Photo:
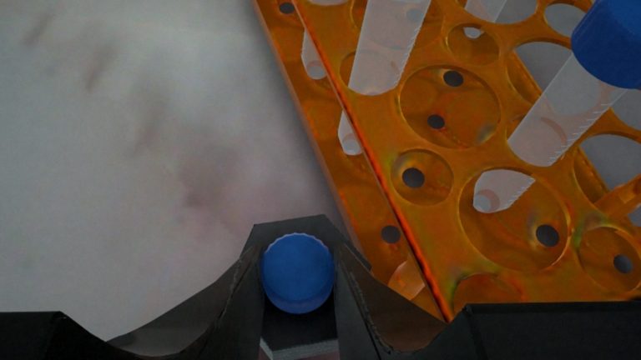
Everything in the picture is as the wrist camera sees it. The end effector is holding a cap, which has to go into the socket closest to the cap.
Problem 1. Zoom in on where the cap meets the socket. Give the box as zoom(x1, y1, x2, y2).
zoom(240, 210, 360, 330)
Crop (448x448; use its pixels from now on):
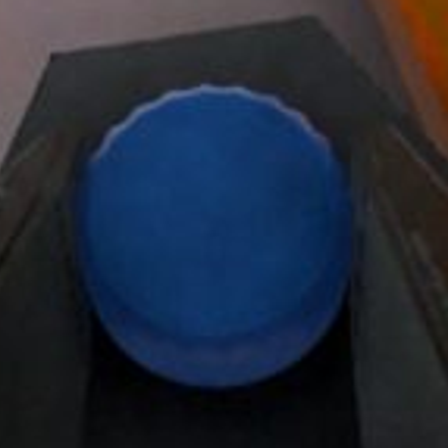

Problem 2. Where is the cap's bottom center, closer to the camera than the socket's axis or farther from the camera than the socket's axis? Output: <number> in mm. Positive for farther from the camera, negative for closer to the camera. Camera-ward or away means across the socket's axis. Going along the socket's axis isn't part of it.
-0.8

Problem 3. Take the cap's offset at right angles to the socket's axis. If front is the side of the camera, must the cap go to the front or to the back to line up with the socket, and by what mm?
To the back, 0.8 mm.

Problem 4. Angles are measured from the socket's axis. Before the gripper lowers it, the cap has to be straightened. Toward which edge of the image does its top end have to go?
Right

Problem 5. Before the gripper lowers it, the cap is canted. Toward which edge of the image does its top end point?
Left

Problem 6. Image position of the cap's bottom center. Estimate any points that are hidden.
[218, 252]

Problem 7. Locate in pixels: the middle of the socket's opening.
[223, 252]

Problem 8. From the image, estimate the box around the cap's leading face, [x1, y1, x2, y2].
[85, 126, 350, 386]

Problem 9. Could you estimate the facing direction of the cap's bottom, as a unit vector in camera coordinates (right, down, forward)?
[-0.01, 0.43, 0.90]

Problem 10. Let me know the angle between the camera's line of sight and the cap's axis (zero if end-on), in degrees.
14

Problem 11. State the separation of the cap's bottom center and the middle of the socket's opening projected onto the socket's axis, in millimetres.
2.7

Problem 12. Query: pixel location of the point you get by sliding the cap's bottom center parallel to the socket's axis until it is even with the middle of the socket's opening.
[217, 261]
